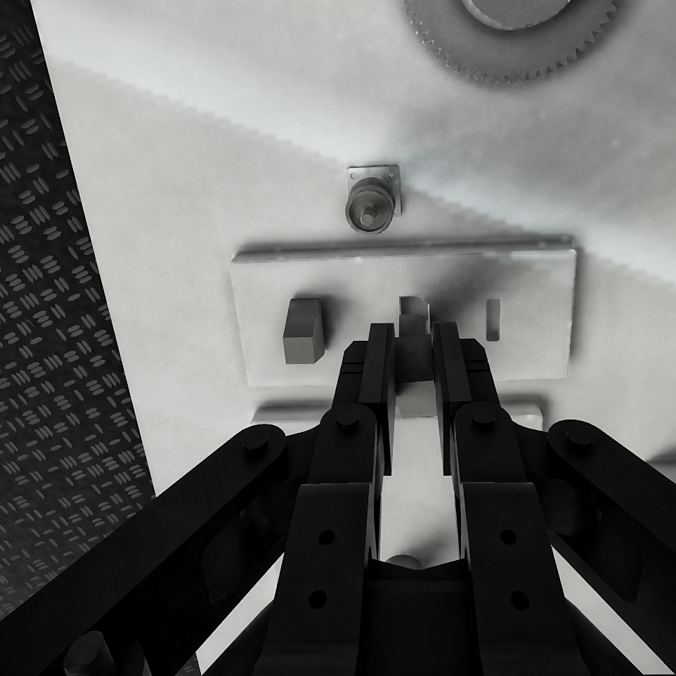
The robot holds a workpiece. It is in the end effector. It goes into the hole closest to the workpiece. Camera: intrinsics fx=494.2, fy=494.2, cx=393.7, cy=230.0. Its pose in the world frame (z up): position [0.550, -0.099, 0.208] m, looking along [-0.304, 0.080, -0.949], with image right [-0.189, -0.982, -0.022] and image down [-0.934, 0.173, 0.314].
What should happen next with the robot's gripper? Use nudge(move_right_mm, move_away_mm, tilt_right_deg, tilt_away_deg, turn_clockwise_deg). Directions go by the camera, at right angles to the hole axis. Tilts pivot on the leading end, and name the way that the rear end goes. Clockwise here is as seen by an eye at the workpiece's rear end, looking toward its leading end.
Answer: nudge(0.0, 0.3, 0, -25, 0)
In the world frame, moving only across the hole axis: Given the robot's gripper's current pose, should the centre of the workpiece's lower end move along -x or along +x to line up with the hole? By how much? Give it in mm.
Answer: -x, 0.3 mm
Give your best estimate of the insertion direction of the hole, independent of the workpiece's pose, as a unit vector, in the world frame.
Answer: [0.00, 0.00, -1.00]
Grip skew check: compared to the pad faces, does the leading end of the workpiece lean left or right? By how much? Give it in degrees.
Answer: 0°
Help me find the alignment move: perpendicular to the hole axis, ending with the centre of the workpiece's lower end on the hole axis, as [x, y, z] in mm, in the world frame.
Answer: [-0.3, 0.0, 0.0]
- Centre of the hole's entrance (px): (414, 320)
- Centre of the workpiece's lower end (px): (415, 328)
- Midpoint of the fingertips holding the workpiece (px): (414, 363)
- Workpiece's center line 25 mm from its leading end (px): (417, 398)
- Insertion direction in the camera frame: [0.02, -0.31, 0.95]
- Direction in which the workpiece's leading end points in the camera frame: [0.01, -0.68, 0.73]
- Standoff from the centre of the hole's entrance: 6.2 mm
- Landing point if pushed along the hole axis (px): (414, 319)
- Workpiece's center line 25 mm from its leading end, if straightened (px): (416, 372)
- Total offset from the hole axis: 0.3 mm
